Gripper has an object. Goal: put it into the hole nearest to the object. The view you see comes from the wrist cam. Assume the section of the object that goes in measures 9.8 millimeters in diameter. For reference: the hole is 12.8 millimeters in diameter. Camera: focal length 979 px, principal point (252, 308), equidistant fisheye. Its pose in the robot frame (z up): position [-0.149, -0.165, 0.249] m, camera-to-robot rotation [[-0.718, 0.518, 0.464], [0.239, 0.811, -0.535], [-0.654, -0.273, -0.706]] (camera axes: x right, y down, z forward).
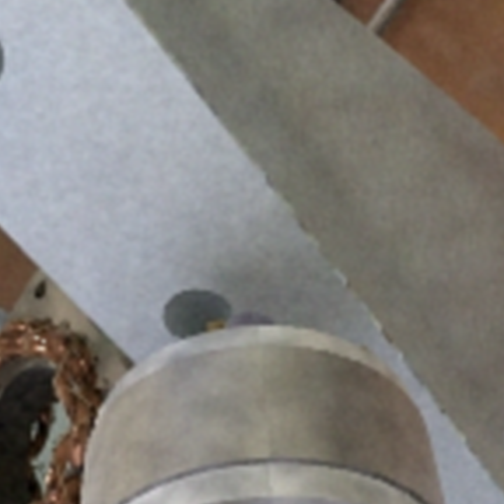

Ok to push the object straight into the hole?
Not yet. Tilt the object's back end 2.1° left, pivoting on its leading end. Move the object 9.3 mm left and 3.0 mm farther from the camera. Then guide it straight in.

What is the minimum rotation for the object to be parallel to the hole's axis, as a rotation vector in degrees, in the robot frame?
[2, 1, -1]

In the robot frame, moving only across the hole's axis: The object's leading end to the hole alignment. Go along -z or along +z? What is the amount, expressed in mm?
4.4 mm +z

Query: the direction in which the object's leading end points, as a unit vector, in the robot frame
[0.06, -0.94, -0.34]

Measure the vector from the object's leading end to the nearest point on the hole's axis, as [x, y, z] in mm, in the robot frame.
[8.6, -1.4, 4.4]
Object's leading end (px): (249, 333)
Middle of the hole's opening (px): (198, 317)
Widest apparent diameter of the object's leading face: 57 px
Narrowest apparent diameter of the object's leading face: 43 px
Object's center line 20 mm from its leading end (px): (255, 416)
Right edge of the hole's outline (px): (233, 317)
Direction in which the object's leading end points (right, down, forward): [-0.04, -0.64, 0.77]
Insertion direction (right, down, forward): [-0.01, -0.64, 0.77]
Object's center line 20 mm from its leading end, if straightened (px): (250, 416)
